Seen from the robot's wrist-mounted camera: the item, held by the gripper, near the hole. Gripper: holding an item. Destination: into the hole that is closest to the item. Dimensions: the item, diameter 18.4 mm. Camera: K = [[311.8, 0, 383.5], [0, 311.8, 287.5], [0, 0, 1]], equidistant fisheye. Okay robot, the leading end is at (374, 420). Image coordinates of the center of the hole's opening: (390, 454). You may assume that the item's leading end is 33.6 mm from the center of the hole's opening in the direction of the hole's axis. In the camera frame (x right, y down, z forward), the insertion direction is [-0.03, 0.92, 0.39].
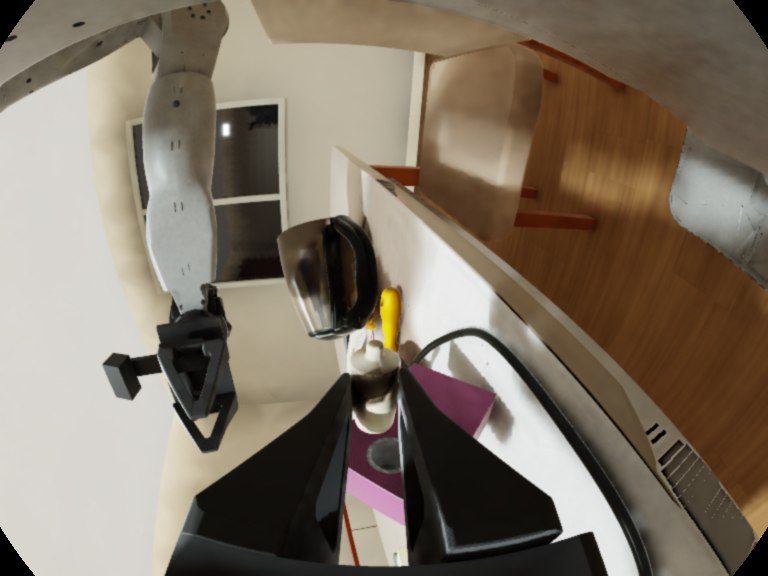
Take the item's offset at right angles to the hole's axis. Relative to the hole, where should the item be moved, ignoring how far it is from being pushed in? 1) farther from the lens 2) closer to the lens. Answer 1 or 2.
1

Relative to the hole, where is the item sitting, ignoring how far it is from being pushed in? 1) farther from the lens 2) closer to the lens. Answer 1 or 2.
2

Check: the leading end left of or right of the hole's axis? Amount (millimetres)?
Left, 7.9 mm

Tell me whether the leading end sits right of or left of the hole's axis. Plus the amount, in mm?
Left, 7.9 mm
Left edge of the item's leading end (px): (355, 419)
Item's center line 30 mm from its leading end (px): (374, 364)
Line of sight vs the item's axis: 42 degrees
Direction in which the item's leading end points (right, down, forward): [-0.03, 0.92, 0.39]
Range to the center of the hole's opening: 16.3 cm
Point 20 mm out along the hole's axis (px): (392, 429)
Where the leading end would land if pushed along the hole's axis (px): (373, 465)
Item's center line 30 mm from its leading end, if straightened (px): (375, 364)
